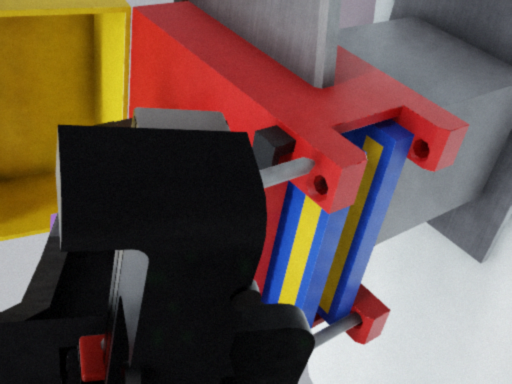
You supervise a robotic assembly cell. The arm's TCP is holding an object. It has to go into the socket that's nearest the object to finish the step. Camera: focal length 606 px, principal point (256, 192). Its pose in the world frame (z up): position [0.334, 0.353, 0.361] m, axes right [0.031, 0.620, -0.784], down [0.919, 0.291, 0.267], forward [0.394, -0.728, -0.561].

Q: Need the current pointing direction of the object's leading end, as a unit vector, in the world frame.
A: [0.04, -0.06, -1.00]

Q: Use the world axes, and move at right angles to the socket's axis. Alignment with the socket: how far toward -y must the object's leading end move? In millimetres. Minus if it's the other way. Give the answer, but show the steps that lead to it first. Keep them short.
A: Move toward the bottom of the picture ≈ 8.5 mm, along [0.88, 0.48, 0.00]
Move further from the camera ≈ 4.2 mm, along [0.48, -0.88, 0.00]
y: 8.5 × 0.48 + 4.2 × -0.88 = 0.4 mm
Answer: -0.4

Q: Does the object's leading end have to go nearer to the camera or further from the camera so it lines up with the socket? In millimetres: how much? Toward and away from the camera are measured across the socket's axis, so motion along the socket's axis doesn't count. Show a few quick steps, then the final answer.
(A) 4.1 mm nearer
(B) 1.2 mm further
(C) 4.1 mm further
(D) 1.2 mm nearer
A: Leading end at (313, 162), socket at (317, 186)
Gap along the axis ≈ 1.4 mm
Pushed straight in, it lands at (316, 161)
Its miss has a component of 7.4 px nearer to the camera
Scale that way ≈ 1.79 px/mm
Offset = 7.4 / 1.79 = 4.1 mm
Answer: C

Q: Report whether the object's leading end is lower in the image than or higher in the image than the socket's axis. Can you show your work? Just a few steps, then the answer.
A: Leading end at (313, 162), socket at (317, 186)
Gap along the axis ≈ 1.4 mm
Pushed straight in, it lands at (316, 161)
Its miss has a component of 23.5 px toward the top of the picture
Scale that way ≈ 2.76 px/mm
Offset = 23.5 / 2.76 = 8.5 mm
Answer: Higher

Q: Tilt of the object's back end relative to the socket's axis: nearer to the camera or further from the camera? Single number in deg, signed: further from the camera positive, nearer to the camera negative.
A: -4

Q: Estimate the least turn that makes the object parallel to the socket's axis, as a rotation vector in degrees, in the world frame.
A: [3, 2, 0]

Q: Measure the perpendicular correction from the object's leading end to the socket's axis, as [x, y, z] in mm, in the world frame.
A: [9.4, 0.4, 0.0]
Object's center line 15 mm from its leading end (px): (283, 172)
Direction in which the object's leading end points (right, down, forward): [0.75, -0.25, 0.62]
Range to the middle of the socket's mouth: 22.2 cm
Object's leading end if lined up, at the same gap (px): (314, 187)
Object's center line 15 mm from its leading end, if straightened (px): (281, 173)
